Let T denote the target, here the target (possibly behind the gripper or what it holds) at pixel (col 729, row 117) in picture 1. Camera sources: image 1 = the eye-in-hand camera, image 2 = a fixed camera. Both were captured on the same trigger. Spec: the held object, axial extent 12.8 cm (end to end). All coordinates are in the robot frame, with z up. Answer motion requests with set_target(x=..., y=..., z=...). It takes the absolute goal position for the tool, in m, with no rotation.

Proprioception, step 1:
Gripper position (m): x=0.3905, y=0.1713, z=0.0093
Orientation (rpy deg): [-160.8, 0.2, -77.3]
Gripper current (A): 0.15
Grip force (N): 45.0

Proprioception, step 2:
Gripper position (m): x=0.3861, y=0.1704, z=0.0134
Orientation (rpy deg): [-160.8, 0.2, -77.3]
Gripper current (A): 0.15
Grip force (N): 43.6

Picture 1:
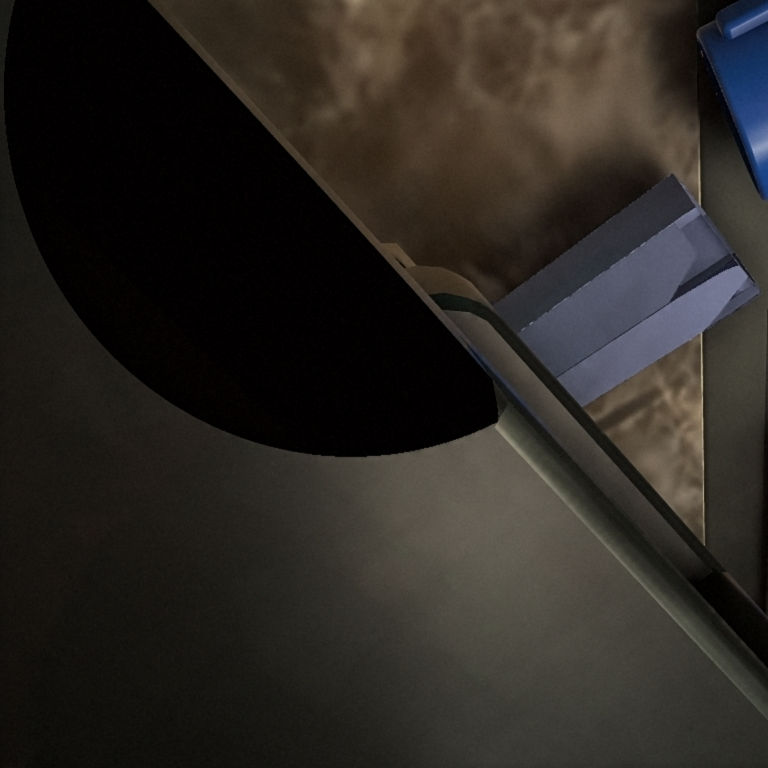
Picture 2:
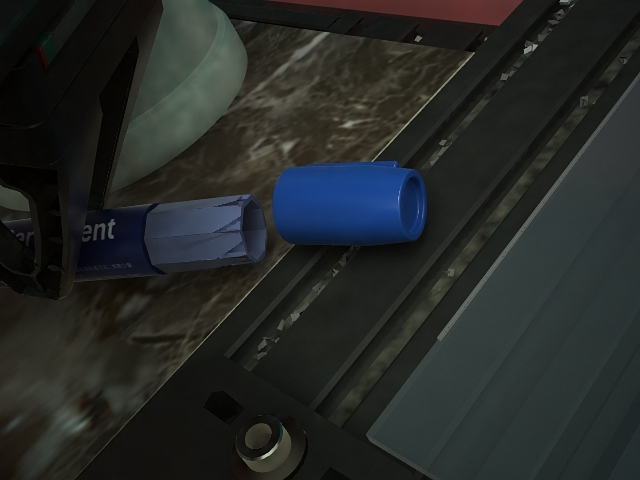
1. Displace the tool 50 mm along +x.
set_target(x=0.4361, y=0.1704, z=0.0134)
